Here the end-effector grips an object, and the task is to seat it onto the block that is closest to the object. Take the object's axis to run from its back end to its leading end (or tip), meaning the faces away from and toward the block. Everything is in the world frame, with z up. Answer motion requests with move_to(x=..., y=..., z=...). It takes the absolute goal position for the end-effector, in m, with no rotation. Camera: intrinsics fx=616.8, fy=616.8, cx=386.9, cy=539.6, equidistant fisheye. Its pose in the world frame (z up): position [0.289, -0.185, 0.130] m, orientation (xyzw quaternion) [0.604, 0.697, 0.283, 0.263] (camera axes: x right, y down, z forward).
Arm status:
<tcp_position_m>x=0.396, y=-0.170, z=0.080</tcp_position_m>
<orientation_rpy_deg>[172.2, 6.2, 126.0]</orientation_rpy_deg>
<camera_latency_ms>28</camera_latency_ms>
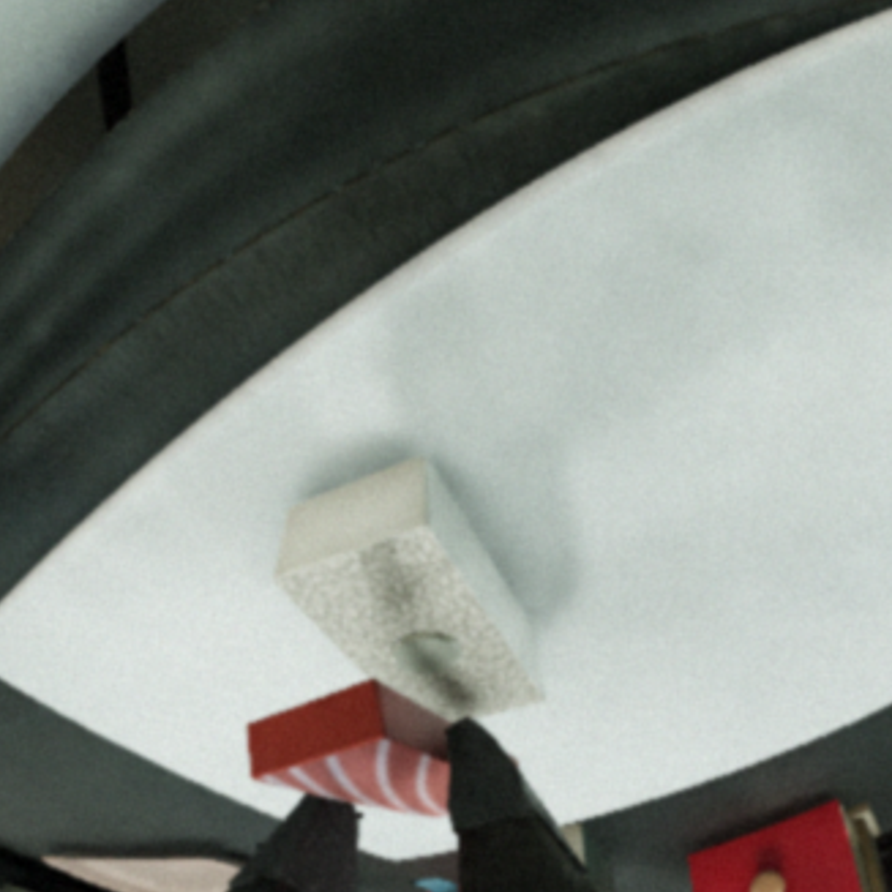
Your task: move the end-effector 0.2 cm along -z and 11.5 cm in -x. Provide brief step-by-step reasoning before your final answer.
Now at x=0.396, y=-0.170, z=0.080
Move by x=-0.115, y=0.000, z=-0.002
x: 0.396 - 0.115 = 0.281
y: -0.170 + 0.000 = -0.170
z: 0.080 - 0.002 = 0.078
So: move_to(x=0.281, y=-0.170, z=0.078)
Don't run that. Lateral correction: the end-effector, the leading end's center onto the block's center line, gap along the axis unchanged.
move_to(x=0.394, y=-0.167, z=0.080)
